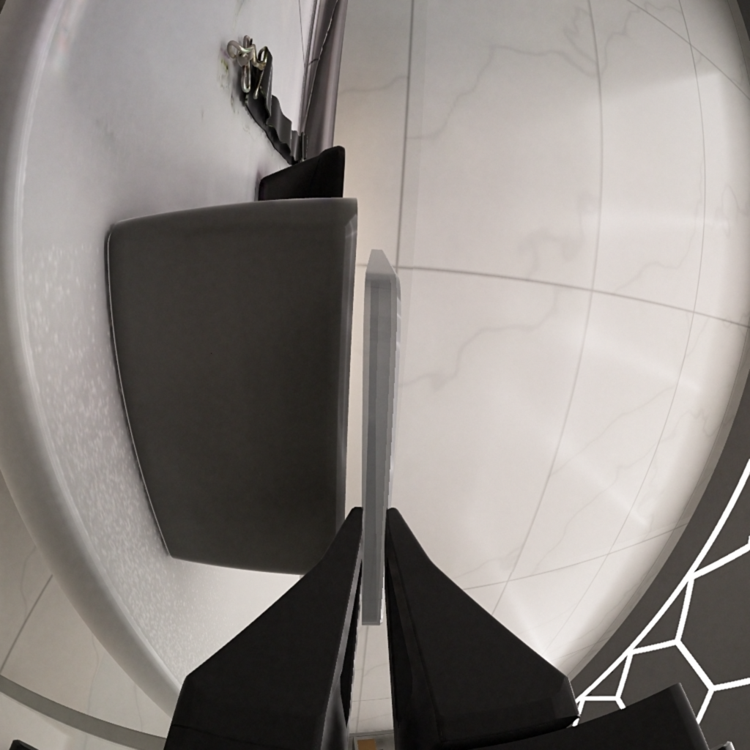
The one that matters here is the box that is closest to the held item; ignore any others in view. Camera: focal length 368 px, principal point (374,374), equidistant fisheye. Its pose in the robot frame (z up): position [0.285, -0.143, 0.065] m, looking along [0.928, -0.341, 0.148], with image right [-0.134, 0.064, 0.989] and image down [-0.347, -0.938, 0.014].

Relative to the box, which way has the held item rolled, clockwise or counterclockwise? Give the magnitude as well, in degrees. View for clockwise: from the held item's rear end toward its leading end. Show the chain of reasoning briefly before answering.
Across its leading end, its midline runs from (365,493) to (369,255)
Matched to the box, that would run from (365,495) to (369,255)
So it's rolled about 1° counterclockwise
=> counterclockwise, 1°

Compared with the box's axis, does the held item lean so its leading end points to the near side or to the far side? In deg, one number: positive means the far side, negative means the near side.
8

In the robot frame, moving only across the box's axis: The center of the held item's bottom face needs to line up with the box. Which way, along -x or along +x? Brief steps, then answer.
Move toward the bottom of the picture ≈ -22.4 mm, along [-0.33, -0.94, 0.00]
Move to the far side ≈ 2.7 mm, along [0.94, -0.33, 0.00]
x: -22.4 × -0.33 + 2.7 × 0.94 = 9.9 mm
=> +x

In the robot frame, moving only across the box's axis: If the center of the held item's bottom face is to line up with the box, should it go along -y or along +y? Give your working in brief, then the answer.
Move toward the bottom of the picture ≈ -22.4 mm, along [-0.33, -0.94, 0.00]
Move to the far side ≈ 2.7 mm, along [0.94, -0.33, 0.00]
y: -22.4 × -0.94 + 2.7 × -0.33 = 20.2 mm
=> +y

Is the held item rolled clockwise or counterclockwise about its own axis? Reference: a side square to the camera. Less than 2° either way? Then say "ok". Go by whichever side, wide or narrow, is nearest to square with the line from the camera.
counterclockwise

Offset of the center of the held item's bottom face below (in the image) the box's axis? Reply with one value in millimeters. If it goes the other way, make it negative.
22.4

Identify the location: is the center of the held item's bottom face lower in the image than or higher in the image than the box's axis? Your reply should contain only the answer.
lower

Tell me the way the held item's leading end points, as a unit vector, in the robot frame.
[0.13, -0.04, -0.99]

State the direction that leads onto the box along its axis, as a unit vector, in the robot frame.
[0.00, 0.00, -1.00]
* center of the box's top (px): (335,348)
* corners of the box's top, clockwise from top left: (360,189), (343,590), (329,394), (335,226)
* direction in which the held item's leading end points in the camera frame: [-1.00, -0.02, -0.01]
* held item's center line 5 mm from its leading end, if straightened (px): (376,390)
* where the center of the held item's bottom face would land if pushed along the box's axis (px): (334,390)
